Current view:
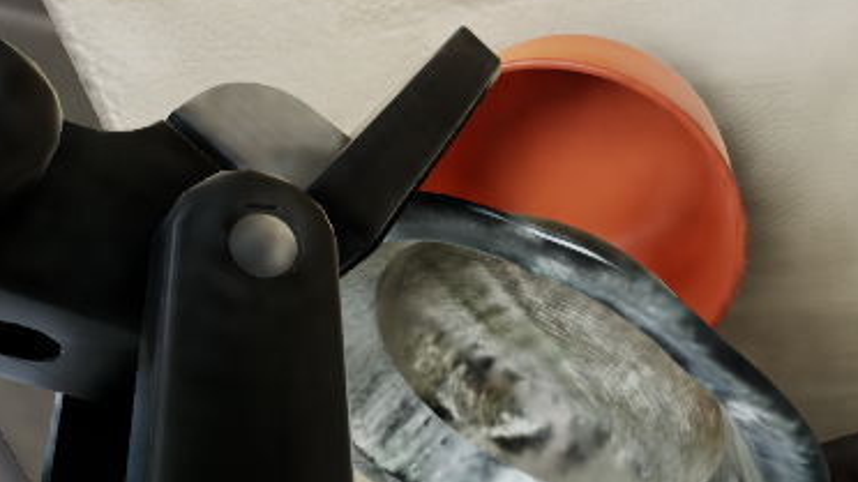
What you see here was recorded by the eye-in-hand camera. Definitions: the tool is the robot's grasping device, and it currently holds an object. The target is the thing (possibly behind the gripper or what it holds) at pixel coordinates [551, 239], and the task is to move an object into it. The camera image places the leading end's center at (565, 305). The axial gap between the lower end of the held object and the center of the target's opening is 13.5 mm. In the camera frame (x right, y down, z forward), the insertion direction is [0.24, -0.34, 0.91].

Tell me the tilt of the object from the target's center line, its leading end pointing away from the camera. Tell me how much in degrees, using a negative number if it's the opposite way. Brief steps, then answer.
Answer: If it were straight, the object would be seen about 37° from end-on
It's seen about 52° from end-on
Its tail end leans 52 - 37 = 15° further from the camera, so its leading end points nearer to the camera
Answer: -15
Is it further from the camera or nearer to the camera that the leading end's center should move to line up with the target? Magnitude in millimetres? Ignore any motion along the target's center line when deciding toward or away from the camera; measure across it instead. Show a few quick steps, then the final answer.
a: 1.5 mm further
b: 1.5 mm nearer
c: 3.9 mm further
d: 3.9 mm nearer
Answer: Leading end at (565, 305), target at (551, 239)
Gap along the axis ≈ 13.5 mm
Pushed straight in, it lands at (576, 265)
Its miss has a component of 16.6 px further from the camera
Scale that way ≈ 4.23 px/mm
Offset = 16.6 / 4.23 = 3.9 mm
Answer: d
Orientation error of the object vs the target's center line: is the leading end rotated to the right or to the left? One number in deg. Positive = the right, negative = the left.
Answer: +8
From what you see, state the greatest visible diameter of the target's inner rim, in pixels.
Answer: 356
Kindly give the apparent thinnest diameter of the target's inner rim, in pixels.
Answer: 302
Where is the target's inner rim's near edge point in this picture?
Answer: (600, 76)
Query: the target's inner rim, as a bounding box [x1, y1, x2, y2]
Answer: [387, 69, 737, 380]
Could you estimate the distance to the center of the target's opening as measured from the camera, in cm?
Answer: 13.0 cm
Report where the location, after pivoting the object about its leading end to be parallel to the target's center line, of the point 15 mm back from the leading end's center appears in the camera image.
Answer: (550, 361)
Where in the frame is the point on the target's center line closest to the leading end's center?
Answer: (537, 277)
